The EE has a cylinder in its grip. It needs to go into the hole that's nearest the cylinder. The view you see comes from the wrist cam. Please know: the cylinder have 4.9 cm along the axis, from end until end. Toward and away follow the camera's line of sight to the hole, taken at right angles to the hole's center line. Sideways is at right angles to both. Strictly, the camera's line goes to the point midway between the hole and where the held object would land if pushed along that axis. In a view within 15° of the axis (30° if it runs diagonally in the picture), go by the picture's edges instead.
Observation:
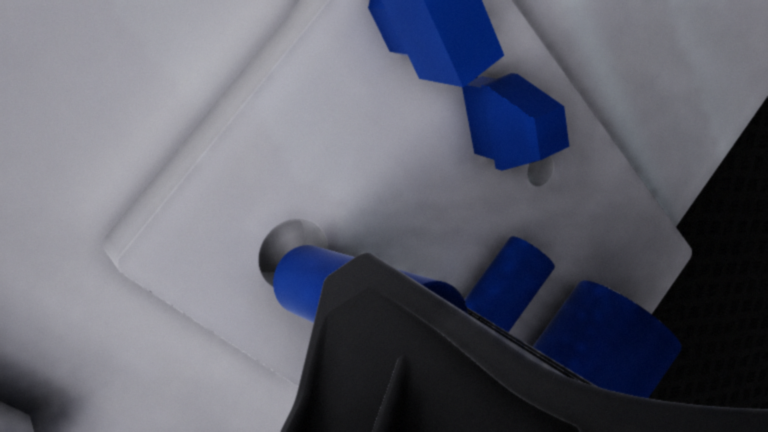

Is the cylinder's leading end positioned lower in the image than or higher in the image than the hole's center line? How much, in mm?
lower, 3.0 mm

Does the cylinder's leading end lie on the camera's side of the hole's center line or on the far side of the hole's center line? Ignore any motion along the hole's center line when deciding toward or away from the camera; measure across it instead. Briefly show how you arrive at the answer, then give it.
Leading end at (304, 279), hole at (294, 255)
Gap along the axis ≈ 3.7 mm
Pushed straight in, it lands at (297, 274)
Its miss has a component of 14.4 px away from the camera
Scale that way ≈ 3.77 px/mm
Offset = 14.4 / 3.77 = 3.8 mm
Final answer: far side

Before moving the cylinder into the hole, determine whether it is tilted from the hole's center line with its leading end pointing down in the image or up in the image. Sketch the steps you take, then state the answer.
Leading end at (304, 279)
10 mm back along its center line: (325, 287)
If it were straight, that would be at (324, 294)
The difference has a component of 6.7 px up in the image
At about 4.71 px/mm, that's 6.7 / 4.71 = 1.4 mm
Its rear end leans asin(1.4 / 10) = 8° that way, so its leading end points down in the image
Final answer: down

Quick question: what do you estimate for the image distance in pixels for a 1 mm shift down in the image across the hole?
4.4

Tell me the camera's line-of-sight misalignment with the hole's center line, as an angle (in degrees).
30 degrees

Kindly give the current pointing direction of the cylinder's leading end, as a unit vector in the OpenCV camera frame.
[-0.54, -0.10, 0.84]
